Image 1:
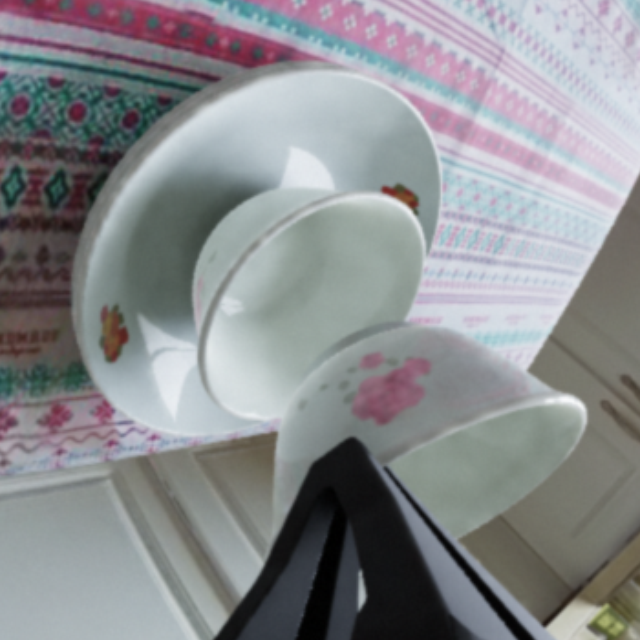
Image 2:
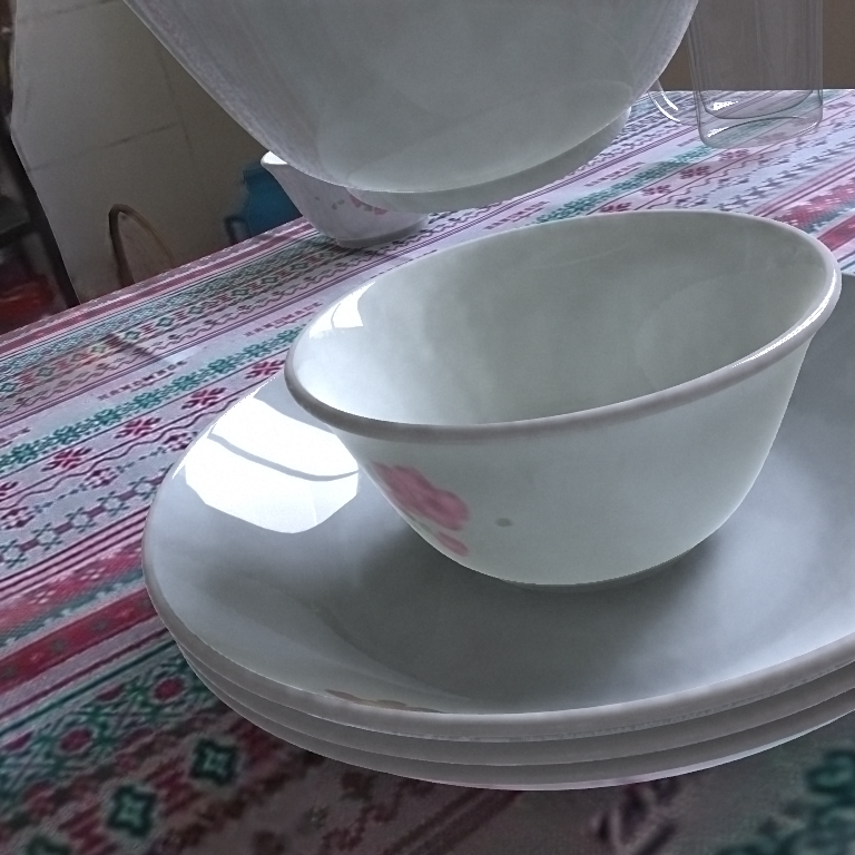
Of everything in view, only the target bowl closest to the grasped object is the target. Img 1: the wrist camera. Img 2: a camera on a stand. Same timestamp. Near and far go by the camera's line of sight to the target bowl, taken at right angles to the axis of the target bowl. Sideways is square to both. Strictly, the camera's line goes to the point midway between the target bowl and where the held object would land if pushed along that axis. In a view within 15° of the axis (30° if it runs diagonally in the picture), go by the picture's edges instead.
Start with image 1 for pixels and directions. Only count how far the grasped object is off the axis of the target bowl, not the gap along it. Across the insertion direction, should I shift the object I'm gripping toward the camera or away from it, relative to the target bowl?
I should shift it away from the camera.

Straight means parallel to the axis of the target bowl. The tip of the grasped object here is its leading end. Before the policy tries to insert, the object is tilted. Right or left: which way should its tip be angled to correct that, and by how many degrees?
Left, 15.1 degrees

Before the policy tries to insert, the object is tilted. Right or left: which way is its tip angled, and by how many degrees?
Right, 15.1 degrees

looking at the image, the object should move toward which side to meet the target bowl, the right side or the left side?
the right side
